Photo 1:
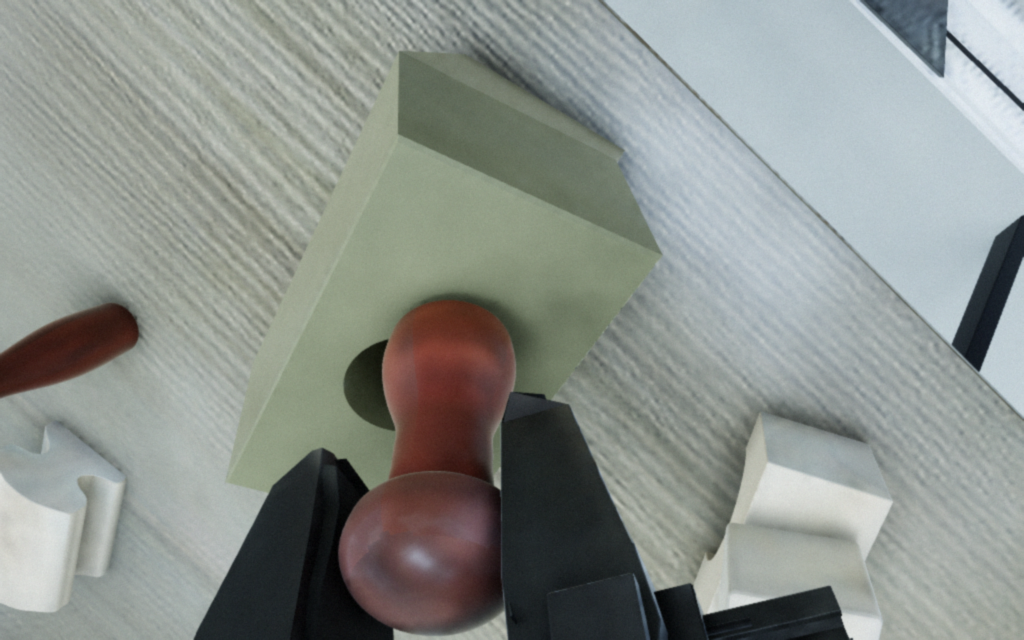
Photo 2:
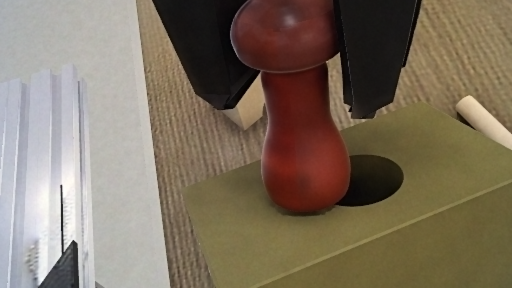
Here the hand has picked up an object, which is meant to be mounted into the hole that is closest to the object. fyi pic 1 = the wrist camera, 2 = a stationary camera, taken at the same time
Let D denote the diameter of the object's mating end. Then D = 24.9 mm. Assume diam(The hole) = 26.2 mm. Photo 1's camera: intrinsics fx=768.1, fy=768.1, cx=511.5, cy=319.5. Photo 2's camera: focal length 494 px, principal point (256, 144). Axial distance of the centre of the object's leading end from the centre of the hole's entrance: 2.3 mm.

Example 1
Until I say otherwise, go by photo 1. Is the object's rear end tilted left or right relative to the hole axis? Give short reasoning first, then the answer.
Leading end at (451, 347)
50 mm back along its center line: (434, 570)
If it were straight, that would be at (468, 569)
The difference has a component of 33.3 px left
At about 7.03 px/mm, that's 33.3 / 7.03 = 4.7 mm
Its rear end leans asin(4.7 / 50) = 5° that way, so its leading end points right
=> left
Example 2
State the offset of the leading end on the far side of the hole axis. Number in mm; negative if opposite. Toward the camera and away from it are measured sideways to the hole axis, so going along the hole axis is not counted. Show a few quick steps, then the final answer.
Photo 1: leading end at (451, 347), hole at (408, 386)
Photo 2: leading end at (307, 185), hole at (357, 178)
Let g be the gap along the axis, d the offset away from photo 1's camera, and s the offset to the right in photo 1
s ≈ 8.7 mm
In photo 1 it looks -7.4 mm out along the axis: 0.67 g + 0.74 d - 0.03 s = -7.4
In photo 2 it looks -14.2 mm across the axis (right is positive): 0.62 d - 0.78 s = -14.2
Solving: g = 2.6 mm, d = -12.0 mm
=> -12.0
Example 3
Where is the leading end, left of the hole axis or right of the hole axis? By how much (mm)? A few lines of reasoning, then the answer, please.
Leading end at (451, 347), hole at (408, 386)
Gap along the axis ≈ 2.3 mm
Pushed straight in, it lands at (450, 339)
Its miss has a component of 43.7 px right
Scale that way ≈ 5.01 px/mm
Offset = 43.7 / 5.01 = 8.7 mm
=> right, 8.7 mm
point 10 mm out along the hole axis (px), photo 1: (409, 421)
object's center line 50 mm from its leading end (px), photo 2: (287, 18)
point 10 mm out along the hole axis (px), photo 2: (352, 149)
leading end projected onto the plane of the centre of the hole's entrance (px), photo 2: (308, 192)
